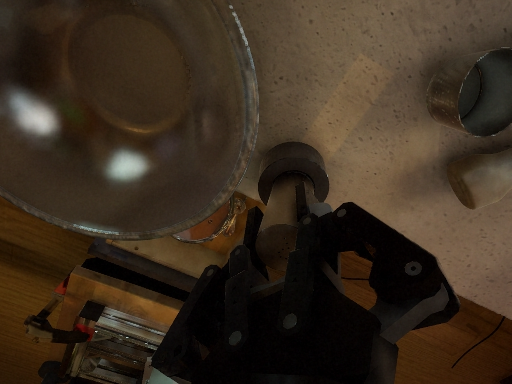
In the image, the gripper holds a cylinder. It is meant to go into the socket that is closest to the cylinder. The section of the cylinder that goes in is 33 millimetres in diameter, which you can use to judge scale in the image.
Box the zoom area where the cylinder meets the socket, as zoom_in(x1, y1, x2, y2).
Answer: zoom_in(180, 120, 380, 320)
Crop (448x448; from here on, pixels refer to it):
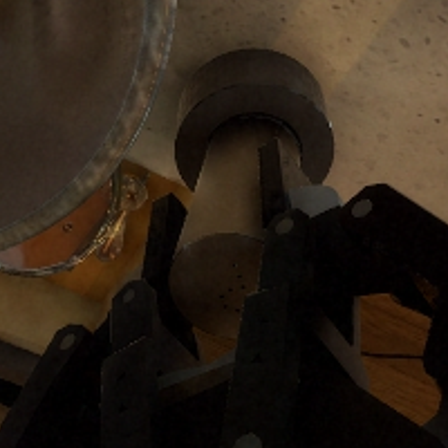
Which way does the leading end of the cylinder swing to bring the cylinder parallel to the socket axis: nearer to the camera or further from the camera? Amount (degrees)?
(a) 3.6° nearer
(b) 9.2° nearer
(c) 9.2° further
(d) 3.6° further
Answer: b
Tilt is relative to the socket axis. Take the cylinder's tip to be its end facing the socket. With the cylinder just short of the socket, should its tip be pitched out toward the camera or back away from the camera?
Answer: Out toward the camera
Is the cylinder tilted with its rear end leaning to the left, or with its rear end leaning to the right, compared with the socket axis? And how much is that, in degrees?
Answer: 5.0° left
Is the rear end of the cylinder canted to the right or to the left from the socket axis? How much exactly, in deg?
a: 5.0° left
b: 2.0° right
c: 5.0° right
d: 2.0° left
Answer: a
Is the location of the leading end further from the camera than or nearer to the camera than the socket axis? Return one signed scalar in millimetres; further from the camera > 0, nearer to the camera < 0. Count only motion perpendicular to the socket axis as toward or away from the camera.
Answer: -2
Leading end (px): (253, 157)
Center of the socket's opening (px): (253, 154)
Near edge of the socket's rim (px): (251, 111)
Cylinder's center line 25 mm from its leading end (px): (248, 189)
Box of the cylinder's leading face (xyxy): [206, 114, 300, 199]
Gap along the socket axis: 5 mm
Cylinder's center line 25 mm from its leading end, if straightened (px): (256, 200)
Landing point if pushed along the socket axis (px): (252, 150)
